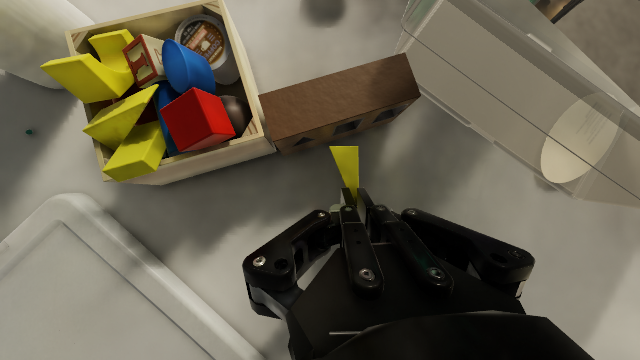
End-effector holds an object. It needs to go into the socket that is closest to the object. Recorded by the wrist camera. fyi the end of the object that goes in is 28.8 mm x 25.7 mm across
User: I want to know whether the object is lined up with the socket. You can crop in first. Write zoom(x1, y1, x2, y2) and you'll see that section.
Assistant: zoom(290, 100, 390, 200)
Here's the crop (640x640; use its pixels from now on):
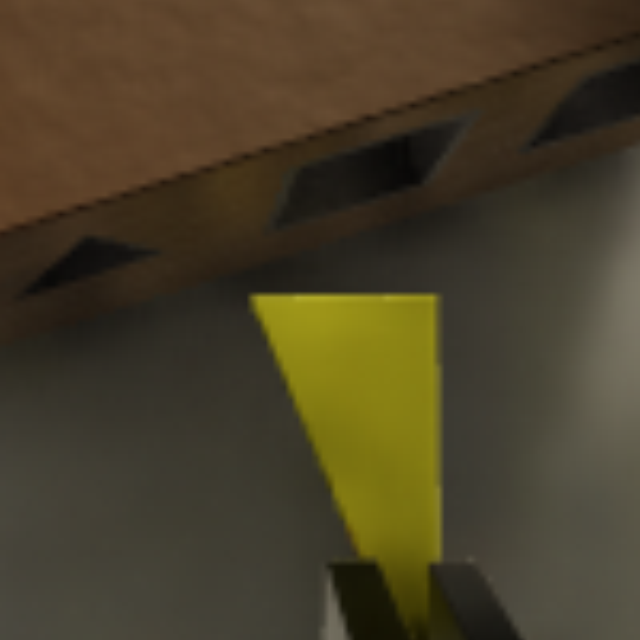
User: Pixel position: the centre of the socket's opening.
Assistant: [365, 176]
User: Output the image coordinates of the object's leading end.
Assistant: [345, 311]
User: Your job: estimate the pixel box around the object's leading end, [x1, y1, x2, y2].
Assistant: [250, 292, 437, 326]
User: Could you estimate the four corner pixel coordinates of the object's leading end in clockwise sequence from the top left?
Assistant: [250, 296], [437, 292], [428, 324], [268, 326]
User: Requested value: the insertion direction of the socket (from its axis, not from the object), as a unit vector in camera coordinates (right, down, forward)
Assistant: [-0.32, -0.95, 0.05]
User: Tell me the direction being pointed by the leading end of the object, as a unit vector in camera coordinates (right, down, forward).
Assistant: [0.00, -1.00, 0.00]
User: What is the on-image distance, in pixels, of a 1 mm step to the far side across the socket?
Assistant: 1.7
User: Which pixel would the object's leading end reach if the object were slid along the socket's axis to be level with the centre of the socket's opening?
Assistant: [300, 180]
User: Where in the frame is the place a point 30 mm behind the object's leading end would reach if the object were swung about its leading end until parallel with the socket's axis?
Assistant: [411, 503]
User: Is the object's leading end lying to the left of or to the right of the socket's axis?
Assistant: Left
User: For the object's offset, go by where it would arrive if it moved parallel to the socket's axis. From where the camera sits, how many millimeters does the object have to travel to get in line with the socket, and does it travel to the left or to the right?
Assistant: 9.4 mm, to the right
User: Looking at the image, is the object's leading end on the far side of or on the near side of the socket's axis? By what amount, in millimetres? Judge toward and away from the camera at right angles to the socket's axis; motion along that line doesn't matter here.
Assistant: Unclear from this view: somewhere between 23.0 mm to the near side and 7.0 mm to the near side. I'd look again from closer, or from another side.
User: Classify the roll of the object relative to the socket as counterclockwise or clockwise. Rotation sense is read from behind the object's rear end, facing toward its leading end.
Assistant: Counterclockwise
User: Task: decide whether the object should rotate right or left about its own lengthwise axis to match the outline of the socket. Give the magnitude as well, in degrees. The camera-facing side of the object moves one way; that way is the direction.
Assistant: Right, 12°
